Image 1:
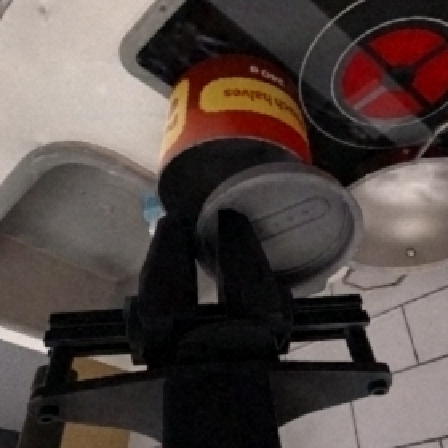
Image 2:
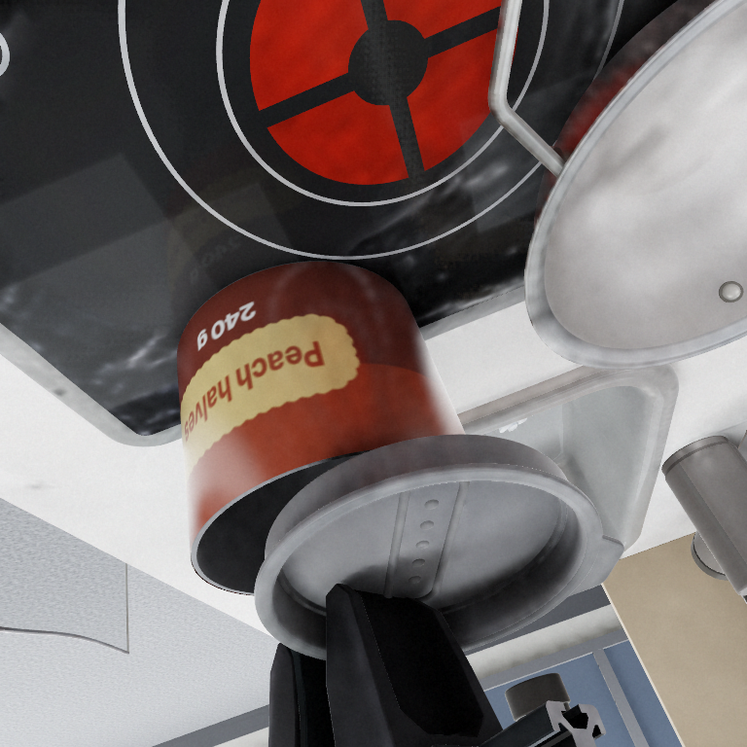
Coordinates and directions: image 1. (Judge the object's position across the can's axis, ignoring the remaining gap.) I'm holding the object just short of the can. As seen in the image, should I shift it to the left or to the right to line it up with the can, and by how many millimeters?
To the left, 15.1 mm
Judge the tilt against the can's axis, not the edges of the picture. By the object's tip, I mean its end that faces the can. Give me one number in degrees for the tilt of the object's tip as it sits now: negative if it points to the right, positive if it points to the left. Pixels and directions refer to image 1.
+6°
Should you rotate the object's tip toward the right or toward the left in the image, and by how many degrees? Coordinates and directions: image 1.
Toward the right, 6°
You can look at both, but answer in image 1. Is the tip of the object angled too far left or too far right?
Too far left
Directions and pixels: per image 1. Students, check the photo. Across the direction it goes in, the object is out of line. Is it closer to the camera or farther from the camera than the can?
Farther
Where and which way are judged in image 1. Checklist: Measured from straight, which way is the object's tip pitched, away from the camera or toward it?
The tip is pitched 9° away from the camera.
